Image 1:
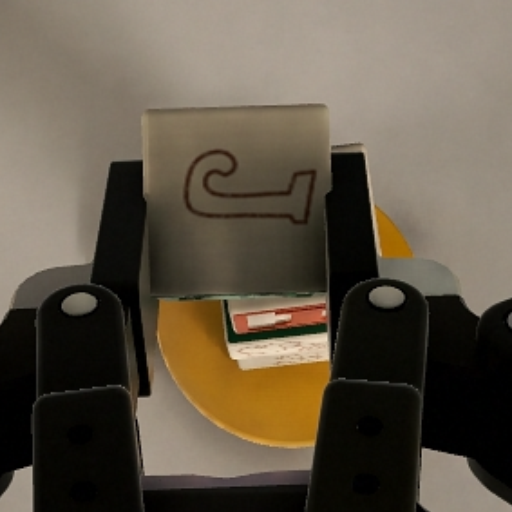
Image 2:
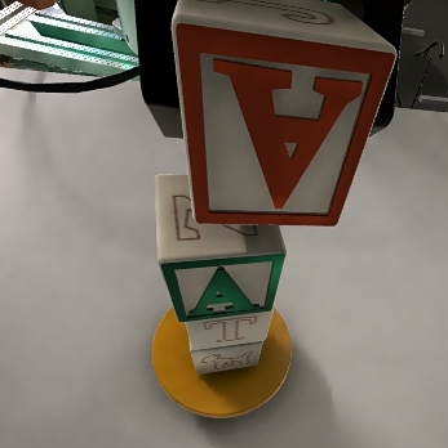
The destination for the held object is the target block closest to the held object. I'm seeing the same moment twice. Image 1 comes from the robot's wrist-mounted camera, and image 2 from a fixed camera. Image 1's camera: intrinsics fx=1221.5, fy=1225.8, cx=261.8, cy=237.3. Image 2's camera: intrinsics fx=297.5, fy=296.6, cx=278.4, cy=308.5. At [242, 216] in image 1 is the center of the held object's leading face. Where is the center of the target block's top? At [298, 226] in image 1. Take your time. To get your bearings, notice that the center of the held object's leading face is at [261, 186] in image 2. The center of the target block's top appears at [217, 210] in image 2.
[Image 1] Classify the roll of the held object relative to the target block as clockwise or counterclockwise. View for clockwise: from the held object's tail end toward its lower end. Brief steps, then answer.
Across its lower end, its midline runs from [160, 218] to [325, 213]
Matched to the target block, that would run from [161, 226] to [324, 206]
So it's rolled about 6° clockwise
So: Clockwise
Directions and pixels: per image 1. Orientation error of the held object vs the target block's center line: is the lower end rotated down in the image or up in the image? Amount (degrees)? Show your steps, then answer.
Lower end at [242, 216]
30 mm back along its center line: [237, 199]
If it were straight, that would be at [238, 176]
The difference has a component of 22.9 px down in the image
At about 6.12 px/mm, that's 22.9 / 6.12 = 3.7 mm
Its tail end leans asin(3.7 / 30) = 7° that way, so its lower end points up in the image
So: Up, 7 deg
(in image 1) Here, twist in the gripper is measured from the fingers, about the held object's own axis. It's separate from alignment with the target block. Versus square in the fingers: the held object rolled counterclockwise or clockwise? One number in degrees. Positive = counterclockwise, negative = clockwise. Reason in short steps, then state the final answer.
Across its lower end, its midline runs from [160, 218] to [325, 213]
Square in the fingers, that would run from [160, 219] to [325, 213]
So it's rolled about 0°
So: 0
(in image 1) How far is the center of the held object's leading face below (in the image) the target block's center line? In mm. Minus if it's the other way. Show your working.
Lower end at [242, 216], target block at [298, 226]
Gap along the axis ≈ 8.0 mm
Pushed straight on, it lands at [243, 225]
Its miss has a component of 1.5 px up in the image
Scale that way ≈ 5.16 px/mm
Offset = 1.5 / 5.16 = 0.3 mm
So: -0.3
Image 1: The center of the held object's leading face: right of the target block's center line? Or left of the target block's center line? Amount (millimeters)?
Left, 10.3 mm
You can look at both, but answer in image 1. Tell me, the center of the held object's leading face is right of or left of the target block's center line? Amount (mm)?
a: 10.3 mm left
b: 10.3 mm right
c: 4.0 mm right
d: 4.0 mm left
a
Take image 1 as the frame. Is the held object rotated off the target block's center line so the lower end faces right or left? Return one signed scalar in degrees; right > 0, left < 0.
0
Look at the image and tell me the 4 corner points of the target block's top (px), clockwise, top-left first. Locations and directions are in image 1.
[209, 159], [365, 139], [388, 296], [228, 316]
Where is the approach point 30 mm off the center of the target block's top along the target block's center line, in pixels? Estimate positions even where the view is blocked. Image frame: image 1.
[301, 189]
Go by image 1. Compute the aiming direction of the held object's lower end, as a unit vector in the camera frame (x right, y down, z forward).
[0.01, 0.07, 1.00]
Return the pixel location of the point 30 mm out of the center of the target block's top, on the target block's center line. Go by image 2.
[211, 70]
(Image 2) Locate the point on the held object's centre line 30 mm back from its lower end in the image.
[278, 9]
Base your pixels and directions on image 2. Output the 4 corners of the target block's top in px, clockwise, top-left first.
[152, 171], [264, 170], [289, 252], [156, 263]
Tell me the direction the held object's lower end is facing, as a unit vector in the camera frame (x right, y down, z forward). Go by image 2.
[-0.13, 0.60, 0.79]
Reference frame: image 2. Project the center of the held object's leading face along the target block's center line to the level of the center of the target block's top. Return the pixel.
[258, 212]
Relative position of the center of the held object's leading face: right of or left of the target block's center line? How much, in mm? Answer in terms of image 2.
Right, 10.3 mm
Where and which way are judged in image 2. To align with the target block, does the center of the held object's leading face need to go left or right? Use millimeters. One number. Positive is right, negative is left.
-10.3
